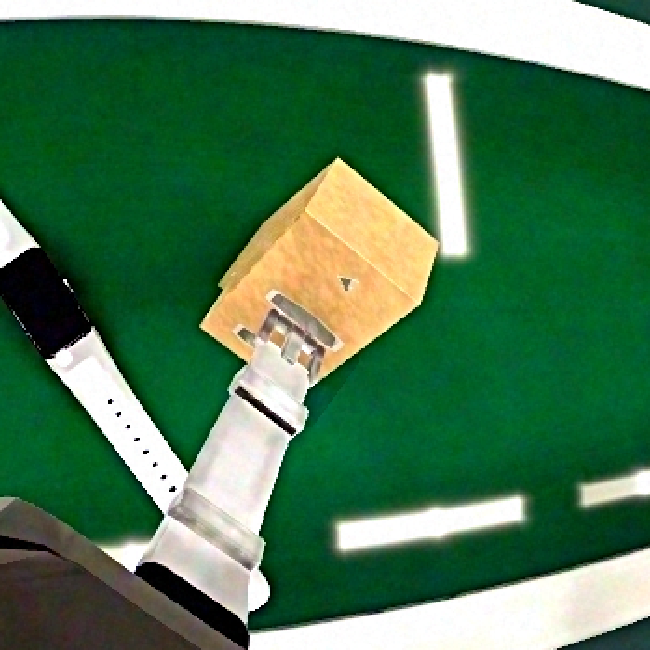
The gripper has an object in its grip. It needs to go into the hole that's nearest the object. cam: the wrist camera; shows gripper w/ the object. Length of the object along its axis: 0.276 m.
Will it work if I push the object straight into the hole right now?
Not yet. Tilt the object's back end 14.0° away from the camera, pivoting on its leading end. Then push it straight in.

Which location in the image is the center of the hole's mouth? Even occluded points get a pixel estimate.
(306, 320)

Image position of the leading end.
(298, 329)

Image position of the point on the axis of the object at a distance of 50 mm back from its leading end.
(250, 433)

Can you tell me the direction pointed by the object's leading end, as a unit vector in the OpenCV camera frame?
[0.25, -0.52, 0.82]

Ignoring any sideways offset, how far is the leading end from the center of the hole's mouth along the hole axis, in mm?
5.3 mm

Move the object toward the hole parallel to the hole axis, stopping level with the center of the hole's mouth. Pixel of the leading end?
(304, 318)

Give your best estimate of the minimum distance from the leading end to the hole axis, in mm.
0.8 mm
